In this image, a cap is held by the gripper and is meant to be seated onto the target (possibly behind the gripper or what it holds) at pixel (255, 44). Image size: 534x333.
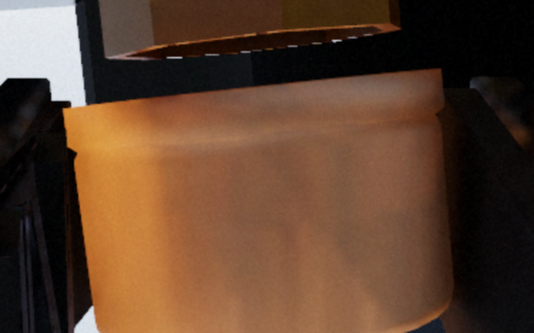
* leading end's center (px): (251, 89)
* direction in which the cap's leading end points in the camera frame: [-0.11, -0.99, -0.06]
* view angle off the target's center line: 87°
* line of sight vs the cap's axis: 89°
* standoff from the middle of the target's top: 3.8 mm
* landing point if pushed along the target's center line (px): (246, 44)
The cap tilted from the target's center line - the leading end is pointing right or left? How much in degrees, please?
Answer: 0°
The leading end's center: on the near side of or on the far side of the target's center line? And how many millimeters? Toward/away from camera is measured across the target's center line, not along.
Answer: Unclear from this view: somewhere between 6.0 mm to the near side and 4.0 mm to the far side. A closer look or another angle would help.
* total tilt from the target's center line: 1°
